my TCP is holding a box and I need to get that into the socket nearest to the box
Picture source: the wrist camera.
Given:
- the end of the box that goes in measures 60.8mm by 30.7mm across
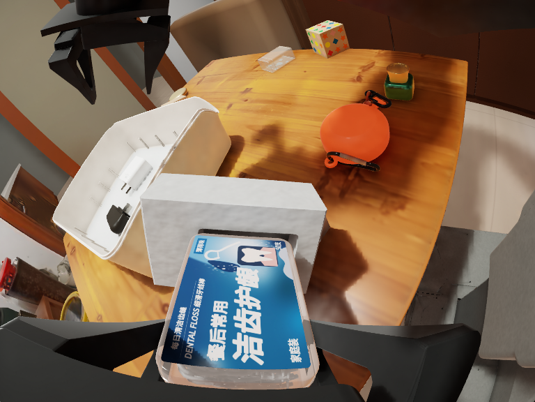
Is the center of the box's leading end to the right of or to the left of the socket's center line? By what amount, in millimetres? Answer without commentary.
4.2 mm left
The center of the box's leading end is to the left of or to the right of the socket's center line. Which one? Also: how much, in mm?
4.2 mm left
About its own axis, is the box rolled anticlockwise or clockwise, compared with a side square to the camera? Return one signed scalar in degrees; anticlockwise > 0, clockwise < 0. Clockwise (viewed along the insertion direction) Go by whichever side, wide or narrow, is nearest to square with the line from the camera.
-1.5
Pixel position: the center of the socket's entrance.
(246, 253)
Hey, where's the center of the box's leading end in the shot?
(239, 254)
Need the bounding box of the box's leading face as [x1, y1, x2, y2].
[198, 231, 283, 273]
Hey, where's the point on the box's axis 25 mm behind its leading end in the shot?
(238, 281)
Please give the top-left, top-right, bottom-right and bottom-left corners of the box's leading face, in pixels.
(198, 231), (283, 236), (277, 273), (199, 269)
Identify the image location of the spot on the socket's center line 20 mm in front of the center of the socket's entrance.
(246, 274)
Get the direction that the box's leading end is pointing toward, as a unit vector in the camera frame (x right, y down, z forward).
[-0.07, -0.43, 0.90]
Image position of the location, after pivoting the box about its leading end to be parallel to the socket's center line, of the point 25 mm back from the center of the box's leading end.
(238, 281)
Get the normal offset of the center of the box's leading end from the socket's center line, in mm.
4.3
